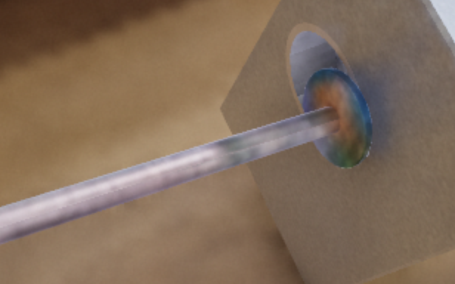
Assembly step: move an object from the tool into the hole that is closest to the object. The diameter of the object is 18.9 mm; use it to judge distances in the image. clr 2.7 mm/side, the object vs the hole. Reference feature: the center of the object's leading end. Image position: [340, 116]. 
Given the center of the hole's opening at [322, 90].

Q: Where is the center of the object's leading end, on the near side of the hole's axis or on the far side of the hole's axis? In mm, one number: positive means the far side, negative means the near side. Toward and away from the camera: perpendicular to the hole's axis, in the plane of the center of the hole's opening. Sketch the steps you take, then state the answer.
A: Leading end at [340, 116], hole at [322, 90]
Gap along the axis ≈ 2.4 mm
Pushed straight in, it lands at [350, 112]
Its miss has a component of 17.3 px to the near side
Scale that way ≈ 2.4 px/mm
Offset = 17.3 / 2.4 = 7.2 mm
=> -7.2

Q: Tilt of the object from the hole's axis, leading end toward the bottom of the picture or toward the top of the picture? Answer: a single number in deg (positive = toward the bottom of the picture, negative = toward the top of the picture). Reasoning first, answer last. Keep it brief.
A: Leading end at [340, 116]
50 mm back along its center line: [80, 200]
If it were straight, that would be at [82, 226]
The difference has a component of 24.9 px toward the top of the picture
At about 6.46 px/mm, that's 24.9 / 6.46 = 3.9 mm
Its back end leans asin(3.9 / 50) = 4° that way, so its leading end points toward the bottom of the picture
=> 4

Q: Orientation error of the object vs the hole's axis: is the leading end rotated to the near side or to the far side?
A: far side
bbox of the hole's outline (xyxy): [290, 31, 359, 147]
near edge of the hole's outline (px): [350, 77]
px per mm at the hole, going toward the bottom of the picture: 5.1
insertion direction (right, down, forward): [0.85, -0.33, 0.40]
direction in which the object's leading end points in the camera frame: [0.83, -0.23, 0.51]
